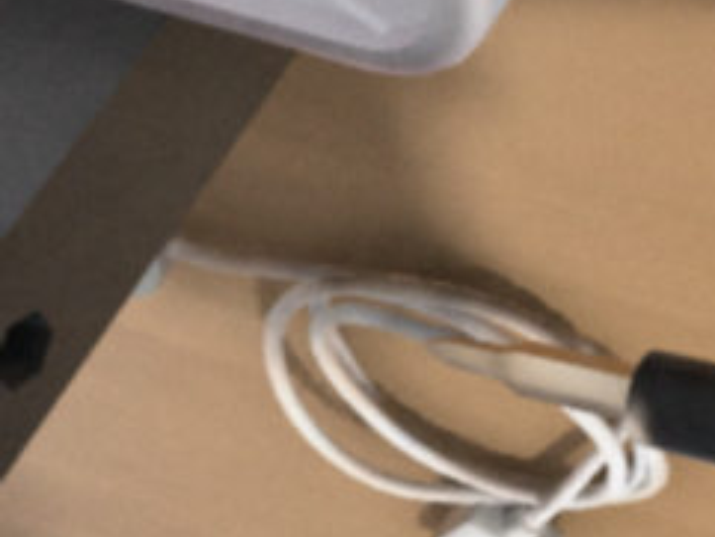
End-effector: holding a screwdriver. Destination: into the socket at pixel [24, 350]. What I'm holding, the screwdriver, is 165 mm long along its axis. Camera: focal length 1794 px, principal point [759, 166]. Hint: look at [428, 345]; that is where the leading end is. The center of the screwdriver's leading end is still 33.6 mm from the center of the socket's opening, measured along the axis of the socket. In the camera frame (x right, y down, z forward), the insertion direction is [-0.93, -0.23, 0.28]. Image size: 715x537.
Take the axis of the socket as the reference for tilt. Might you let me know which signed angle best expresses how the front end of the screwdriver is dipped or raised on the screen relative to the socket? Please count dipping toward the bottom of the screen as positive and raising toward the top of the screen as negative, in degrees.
+2°
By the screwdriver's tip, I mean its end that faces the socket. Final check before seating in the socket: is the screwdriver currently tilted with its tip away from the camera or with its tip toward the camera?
It is tilted with its tip 5° away from the camera.
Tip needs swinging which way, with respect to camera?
Toward the camera.
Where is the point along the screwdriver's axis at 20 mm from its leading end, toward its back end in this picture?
[665, 401]
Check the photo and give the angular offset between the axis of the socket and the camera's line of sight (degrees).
54°
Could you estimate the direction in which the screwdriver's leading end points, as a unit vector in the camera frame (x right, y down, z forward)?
[-0.92, -0.17, 0.36]
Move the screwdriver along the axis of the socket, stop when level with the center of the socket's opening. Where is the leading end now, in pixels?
[63, 239]
